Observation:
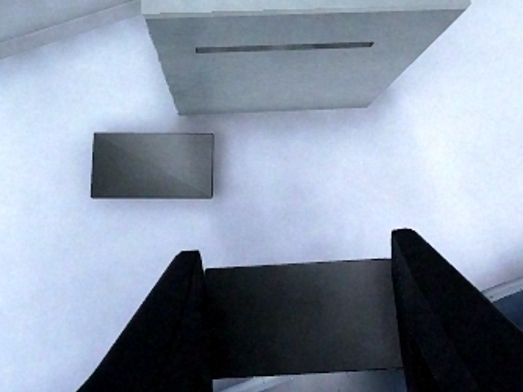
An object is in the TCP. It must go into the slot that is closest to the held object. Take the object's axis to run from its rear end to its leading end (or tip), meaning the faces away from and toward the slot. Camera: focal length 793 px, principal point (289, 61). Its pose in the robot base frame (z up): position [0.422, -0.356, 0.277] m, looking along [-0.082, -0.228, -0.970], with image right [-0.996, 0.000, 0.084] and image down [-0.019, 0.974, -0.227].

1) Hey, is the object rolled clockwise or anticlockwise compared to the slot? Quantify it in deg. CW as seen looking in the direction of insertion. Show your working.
Across its leading end, its midline runs from (204, 268) to (395, 257)
Matched to the slot, that would run from (204, 268) to (393, 257)
So it's rolled about 5° anticlockwise
Final answer: Anticlockwise, 5°

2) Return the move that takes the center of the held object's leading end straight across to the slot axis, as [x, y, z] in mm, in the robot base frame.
[-0.2, 0.0, -6.2]

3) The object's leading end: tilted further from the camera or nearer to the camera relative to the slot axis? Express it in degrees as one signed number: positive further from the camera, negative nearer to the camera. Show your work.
If it were straight, the object would be seen about 91° from end-on
It's seen about 91° from end-on
Its rear end leans 91 - 91 = 0°
Final answer: 0

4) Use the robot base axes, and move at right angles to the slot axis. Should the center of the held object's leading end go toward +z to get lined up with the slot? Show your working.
Move to the right ≈ -0.4 mm, along [-0.99, -0.05, 0.09]
Move further from the camera ≈ 6.2 mm, along [-0.09, -0.01, -1.00]
z: -0.4 × 0.09 + 6.2 × -1.0 = -6.2 mm
Final answer: No

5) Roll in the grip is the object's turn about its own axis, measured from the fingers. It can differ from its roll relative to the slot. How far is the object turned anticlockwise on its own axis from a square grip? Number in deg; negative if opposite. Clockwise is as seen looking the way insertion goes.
1

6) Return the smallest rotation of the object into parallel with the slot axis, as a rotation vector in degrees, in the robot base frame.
[-1, 0, 0]

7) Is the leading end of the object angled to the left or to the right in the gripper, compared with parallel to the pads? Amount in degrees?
Right, 2°

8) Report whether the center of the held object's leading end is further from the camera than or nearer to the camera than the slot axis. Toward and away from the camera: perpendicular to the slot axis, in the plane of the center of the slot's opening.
Nearer

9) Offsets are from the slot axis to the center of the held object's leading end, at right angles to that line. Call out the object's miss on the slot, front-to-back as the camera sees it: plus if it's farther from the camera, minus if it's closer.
-6.2 mm

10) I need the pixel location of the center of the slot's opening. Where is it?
(285, 47)

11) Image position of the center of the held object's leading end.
(299, 263)

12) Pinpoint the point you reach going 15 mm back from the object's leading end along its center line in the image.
(306, 371)

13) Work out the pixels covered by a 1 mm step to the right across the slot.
6.1

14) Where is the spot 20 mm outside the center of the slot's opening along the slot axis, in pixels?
(291, 170)

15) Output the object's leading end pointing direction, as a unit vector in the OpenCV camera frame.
[-0.06, -0.97, 0.24]

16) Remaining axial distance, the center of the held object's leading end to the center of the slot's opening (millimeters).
34.2 mm

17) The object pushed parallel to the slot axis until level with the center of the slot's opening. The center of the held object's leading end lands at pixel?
(287, 37)

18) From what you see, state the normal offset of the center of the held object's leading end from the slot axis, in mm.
6.2 mm
